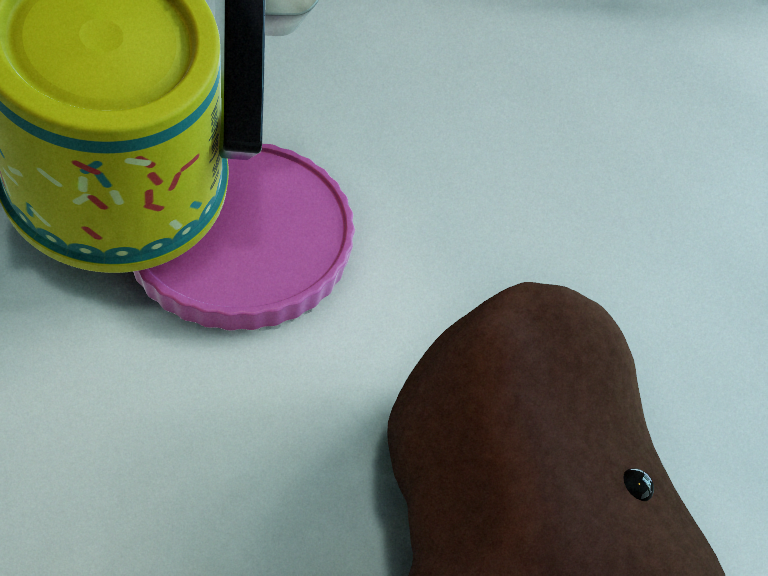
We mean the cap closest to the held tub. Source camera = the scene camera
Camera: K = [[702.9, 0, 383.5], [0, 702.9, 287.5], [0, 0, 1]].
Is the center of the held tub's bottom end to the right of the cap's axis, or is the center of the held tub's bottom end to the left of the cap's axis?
left
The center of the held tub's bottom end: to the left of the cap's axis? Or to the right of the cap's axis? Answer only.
left
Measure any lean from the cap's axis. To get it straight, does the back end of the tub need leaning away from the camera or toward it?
Away from the camera
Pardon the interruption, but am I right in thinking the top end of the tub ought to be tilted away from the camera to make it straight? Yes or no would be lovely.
Yes
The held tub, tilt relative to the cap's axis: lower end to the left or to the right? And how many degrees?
left, 4°
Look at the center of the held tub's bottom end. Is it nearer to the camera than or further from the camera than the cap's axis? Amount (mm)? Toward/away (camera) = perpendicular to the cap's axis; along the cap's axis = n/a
further, 8 mm
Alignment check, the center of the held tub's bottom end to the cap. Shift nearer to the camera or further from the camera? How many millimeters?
nearer, 8 mm
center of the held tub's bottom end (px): (117, 175)
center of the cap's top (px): (241, 222)
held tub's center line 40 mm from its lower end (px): (103, 58)
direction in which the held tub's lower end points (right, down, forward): [-0.28, 0.34, 0.90]
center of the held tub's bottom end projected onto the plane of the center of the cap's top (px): (123, 204)
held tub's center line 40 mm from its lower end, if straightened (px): (82, 14)
